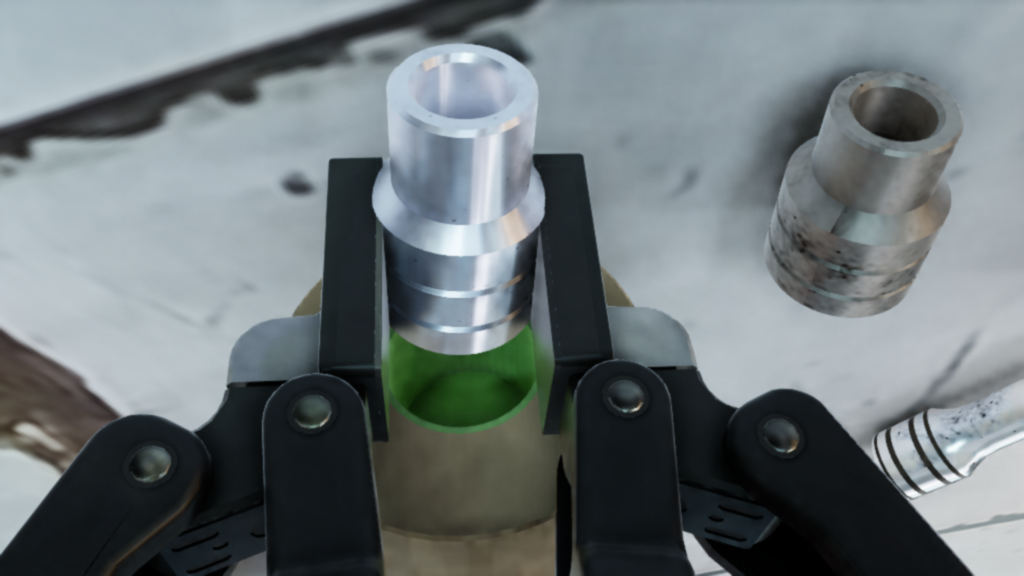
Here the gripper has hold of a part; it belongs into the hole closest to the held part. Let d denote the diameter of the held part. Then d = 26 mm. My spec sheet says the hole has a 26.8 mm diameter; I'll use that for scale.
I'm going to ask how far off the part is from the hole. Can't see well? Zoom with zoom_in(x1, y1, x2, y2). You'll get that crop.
zoom_in(210, 70, 690, 550)
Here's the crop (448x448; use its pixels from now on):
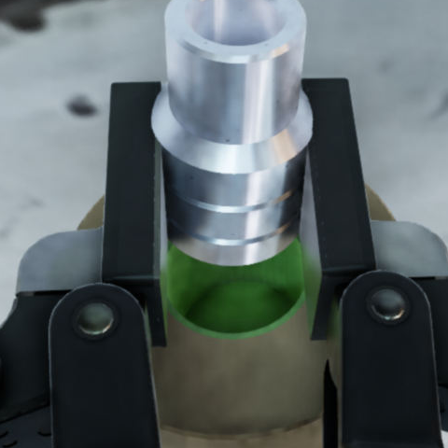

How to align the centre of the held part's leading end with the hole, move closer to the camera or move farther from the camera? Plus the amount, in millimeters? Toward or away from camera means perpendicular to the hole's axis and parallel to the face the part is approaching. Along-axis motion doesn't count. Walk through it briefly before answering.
Leading end at (231, 210), hole at (235, 269)
Gap along the axis ≈ 12.6 mm
Pushed straight in, it lands at (235, 250)
Its miss has a component of 18.9 px farther from the camera
Scale that way ≈ 4.43 px/mm
Offset = 18.9 / 4.43 = 4.3 mm
=> Closer, 4.3 mm

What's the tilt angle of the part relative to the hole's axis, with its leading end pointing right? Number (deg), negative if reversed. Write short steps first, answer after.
Leading end at (231, 210)
30 mm back along its center line: (234, 80)
If it were straight, that would be at (218, 88)
The difference has a component of 17.3 px right
At about 6.66 px/mm, that's 17.3 / 6.66 = 2.6 mm
Its rear end leans asin(2.6 / 30) = 5° that way, so its leading end points left
=> -5

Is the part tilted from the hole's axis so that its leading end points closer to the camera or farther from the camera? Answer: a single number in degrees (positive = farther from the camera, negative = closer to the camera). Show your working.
Leading end at (231, 210)
30 mm back along its center line: (234, 80)
If it were straight, that would be at (218, 88)
The difference has a component of 7.8 px farther from the camera
At about 4.7 px/mm, that's 7.8 / 4.7 = 1.7 mm
Its rear end leans asin(1.7 / 30) = 3° that way, so its leading end points closer to the camera
=> -3

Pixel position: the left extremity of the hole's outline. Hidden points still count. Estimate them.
(162, 277)

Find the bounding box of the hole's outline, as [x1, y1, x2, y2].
[162, 211, 307, 333]

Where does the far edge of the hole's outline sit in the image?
(228, 212)

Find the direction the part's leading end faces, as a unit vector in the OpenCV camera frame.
[-0.06, 0.66, 0.75]
